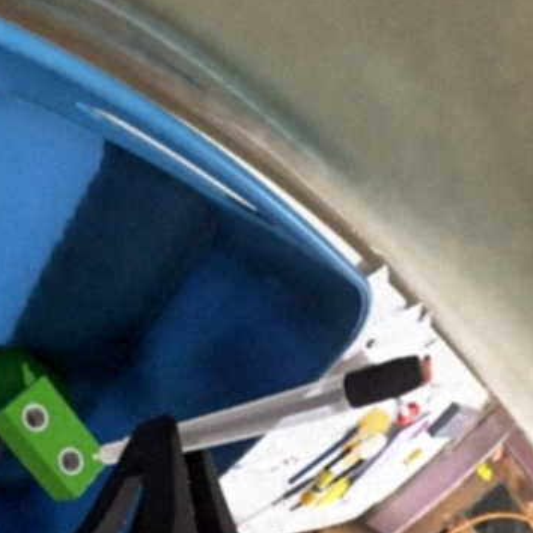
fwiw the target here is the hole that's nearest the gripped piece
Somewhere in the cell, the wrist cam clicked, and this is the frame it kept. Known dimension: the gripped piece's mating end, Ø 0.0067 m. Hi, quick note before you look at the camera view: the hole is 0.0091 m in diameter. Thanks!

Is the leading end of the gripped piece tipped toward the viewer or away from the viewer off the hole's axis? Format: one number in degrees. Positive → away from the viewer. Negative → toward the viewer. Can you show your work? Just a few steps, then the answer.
Leading end at (93, 457)
50 mm back along its center line: (188, 435)
If it were straight, that would be at (191, 433)
The difference has a component of 2.6 px toward the viewer
At about 2.41 px/mm, that's 2.6 / 2.41 = 1.1 mm
Its rear end leans asin(1.1 / 50) = 1° that way, so its leading end points away from the viewer
Answer: 1

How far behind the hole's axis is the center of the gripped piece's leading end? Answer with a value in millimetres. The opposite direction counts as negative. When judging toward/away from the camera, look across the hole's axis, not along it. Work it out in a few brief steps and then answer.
Leading end at (93, 457), hole at (70, 461)
Gap along the axis ≈ 21.1 mm
Pushed straight in, it lands at (66, 463)
Its miss has a component of 4.9 px toward the viewer
Scale that way ≈ 2.06 px/mm
Offset = 4.9 / 2.06 = 2.4 mm
Answer: -2.4
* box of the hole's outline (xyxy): [61, 450, 80, 471]
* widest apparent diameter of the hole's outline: 22 px
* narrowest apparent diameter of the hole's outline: 19 px
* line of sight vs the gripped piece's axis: 33°
